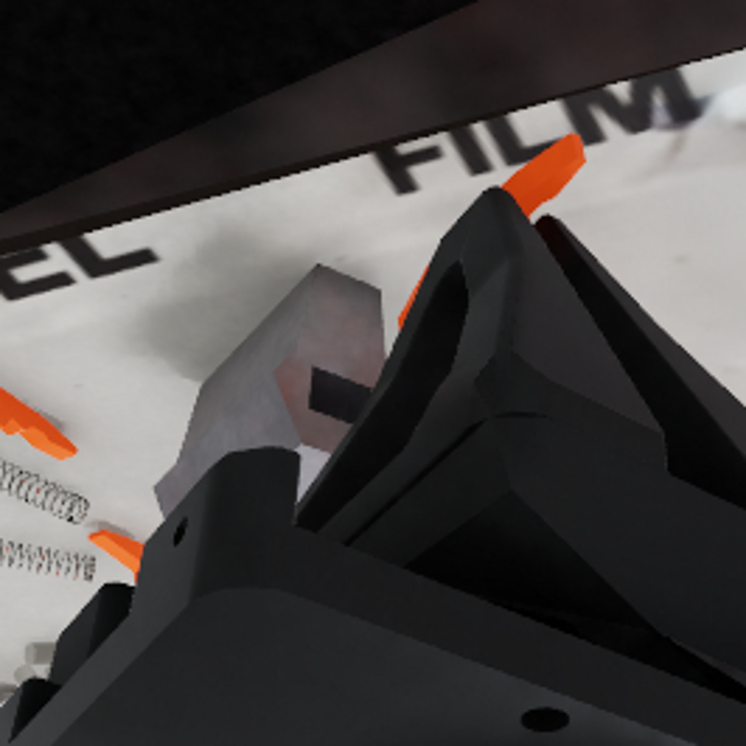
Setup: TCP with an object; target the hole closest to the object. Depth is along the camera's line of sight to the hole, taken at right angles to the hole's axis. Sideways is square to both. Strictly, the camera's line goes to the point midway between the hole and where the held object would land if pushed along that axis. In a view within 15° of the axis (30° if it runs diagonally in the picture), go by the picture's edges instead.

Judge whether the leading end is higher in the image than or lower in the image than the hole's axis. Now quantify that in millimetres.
1.7 mm higher

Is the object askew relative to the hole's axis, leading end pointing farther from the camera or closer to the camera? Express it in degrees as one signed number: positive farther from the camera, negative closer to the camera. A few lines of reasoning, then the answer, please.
If it were straight, the object would be seen about 46° from end-on
It's seen about 51° from end-on
Its tail end leans 51 - 46 = 5° farther from the camera, so its leading end points closer to the camera
Answer: -5

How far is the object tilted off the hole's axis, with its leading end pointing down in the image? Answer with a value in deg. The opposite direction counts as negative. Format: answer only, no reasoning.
3

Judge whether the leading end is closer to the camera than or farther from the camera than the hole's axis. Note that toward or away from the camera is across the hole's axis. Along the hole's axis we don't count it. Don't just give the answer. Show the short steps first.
Leading end at (402, 331), hole at (340, 398)
Gap along the axis ≈ 17.9 mm
Pushed straight in, it lands at (348, 379)
Its miss has a component of 18.0 px farther from the camera
Scale that way ≈ 4.14 px/mm
Offset = 18.0 / 4.14 = 4.3 mm
Answer: farther
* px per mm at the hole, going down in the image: 5.6
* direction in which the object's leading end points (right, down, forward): [-0.54, 0.55, 0.64]
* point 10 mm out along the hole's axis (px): (370, 372)
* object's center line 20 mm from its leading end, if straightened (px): (470, 271)
